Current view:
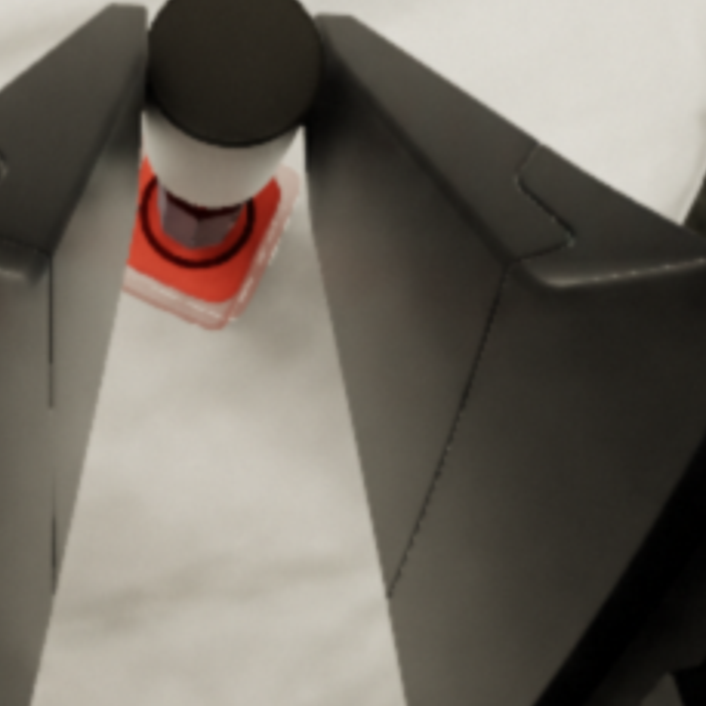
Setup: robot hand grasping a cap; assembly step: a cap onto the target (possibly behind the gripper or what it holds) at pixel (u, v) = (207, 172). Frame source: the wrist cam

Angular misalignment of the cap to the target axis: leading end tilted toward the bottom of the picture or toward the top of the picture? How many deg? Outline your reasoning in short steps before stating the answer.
Leading end at [214, 140]
30 mm back along its center line: [231, 71]
If it were straight, that would be at [232, 68]
The difference has a component of 2.5 px toward the bottom of the picture
At about 9.98 px/mm, that's 2.5 / 9.98 = 0.3 mm
Its upper end leans asin(0.3 / 30) = 1° that way, so its leading end points toward the top of the picture
Answer: Up, 1°

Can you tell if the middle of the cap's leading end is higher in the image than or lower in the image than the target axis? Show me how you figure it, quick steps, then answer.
Leading end at [214, 140], target at [207, 172]
Gap along the axis ≈ 8.8 mm
Pushed straight on, it lands at [210, 155]
Its miss has a component of 17.2 px toward the top of the picture
Scale that way ≈ 7.47 px/mm
Offset = 17.2 / 7.47 = 2.3 mm
Answer: Higher
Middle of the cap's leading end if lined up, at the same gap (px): [211, 158]
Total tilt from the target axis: 1°
